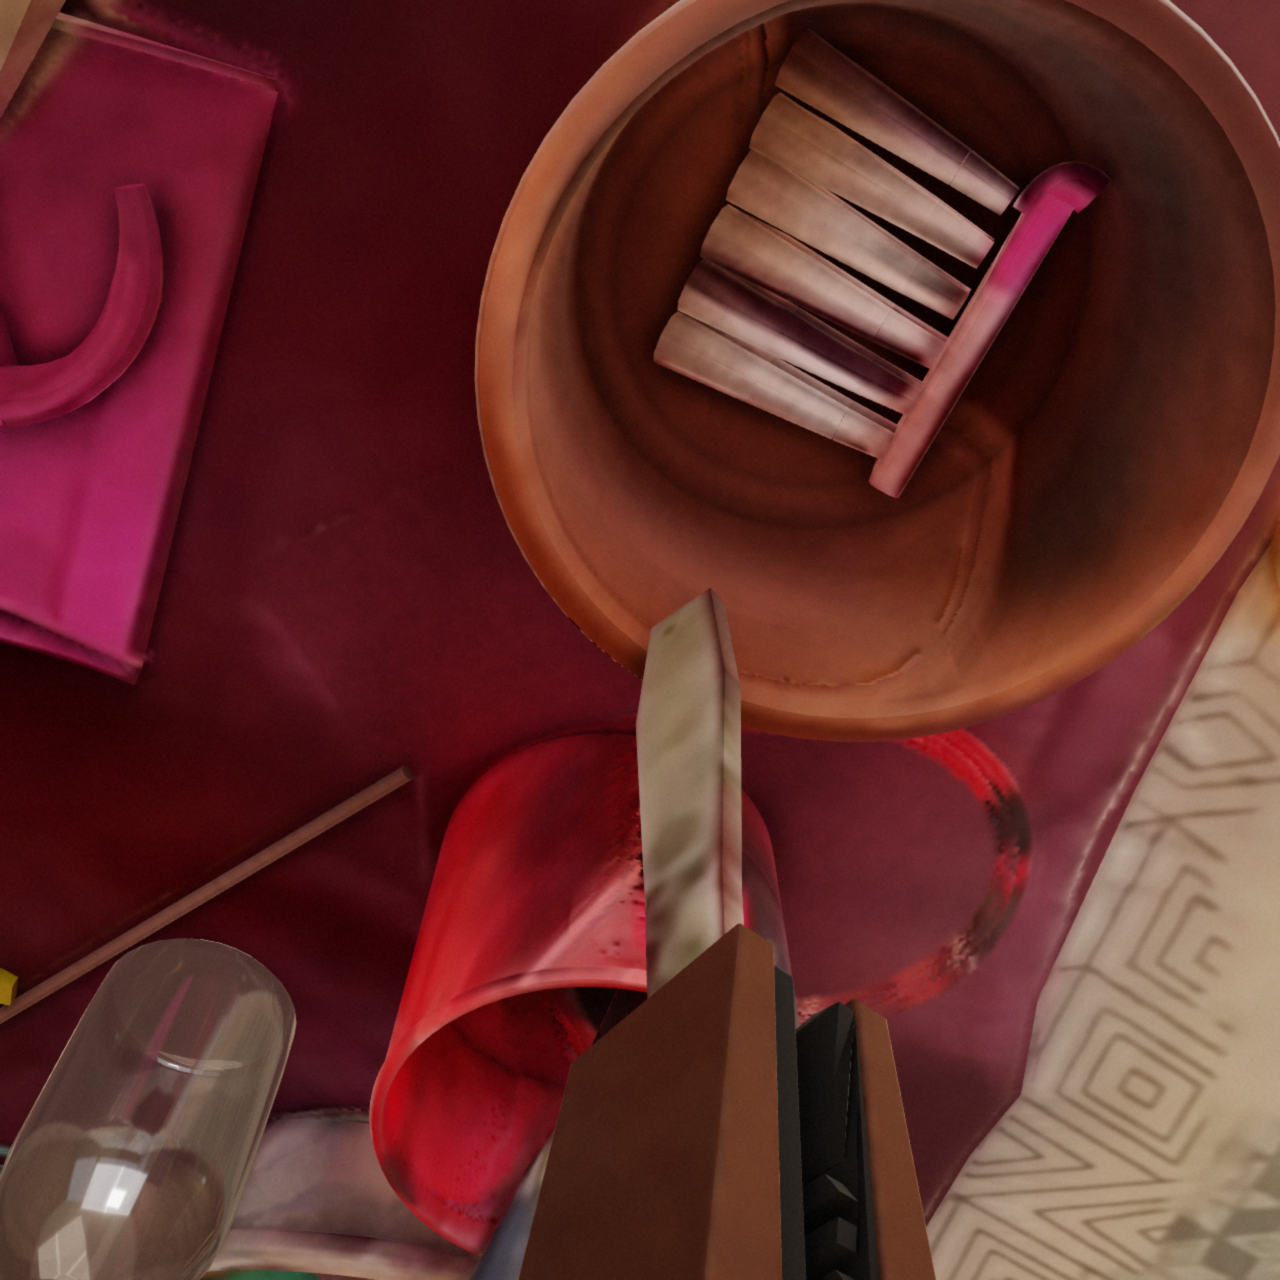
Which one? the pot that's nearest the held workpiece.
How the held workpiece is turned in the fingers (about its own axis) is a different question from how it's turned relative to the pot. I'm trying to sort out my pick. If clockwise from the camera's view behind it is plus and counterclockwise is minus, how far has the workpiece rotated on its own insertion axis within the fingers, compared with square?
12°
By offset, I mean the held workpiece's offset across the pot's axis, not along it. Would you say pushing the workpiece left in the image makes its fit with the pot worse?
Yes
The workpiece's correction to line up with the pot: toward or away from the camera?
Toward
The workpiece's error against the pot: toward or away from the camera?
Away
